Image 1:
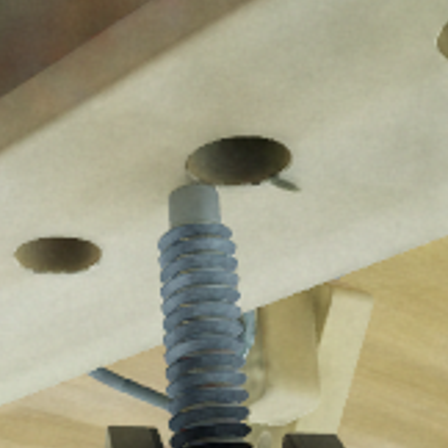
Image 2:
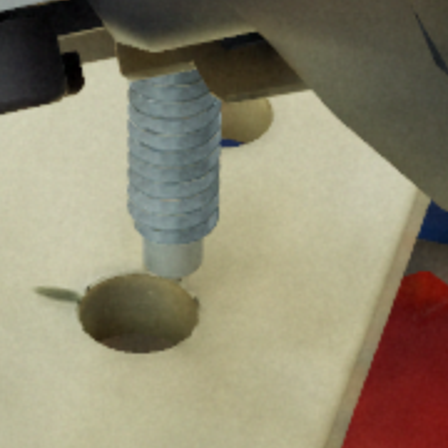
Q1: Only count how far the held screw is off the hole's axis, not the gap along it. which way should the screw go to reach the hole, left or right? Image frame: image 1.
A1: right
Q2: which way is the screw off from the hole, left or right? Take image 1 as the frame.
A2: left
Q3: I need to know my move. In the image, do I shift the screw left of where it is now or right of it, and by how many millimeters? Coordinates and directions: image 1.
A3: Right of it, 6.7 mm
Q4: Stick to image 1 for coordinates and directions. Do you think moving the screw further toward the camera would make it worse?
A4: No
